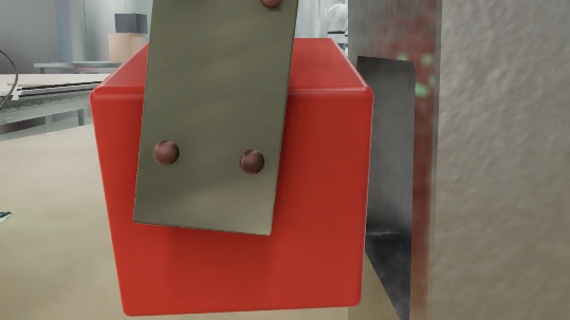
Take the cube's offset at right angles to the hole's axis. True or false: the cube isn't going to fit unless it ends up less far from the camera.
True
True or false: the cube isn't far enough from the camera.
False
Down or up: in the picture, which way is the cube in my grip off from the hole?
up
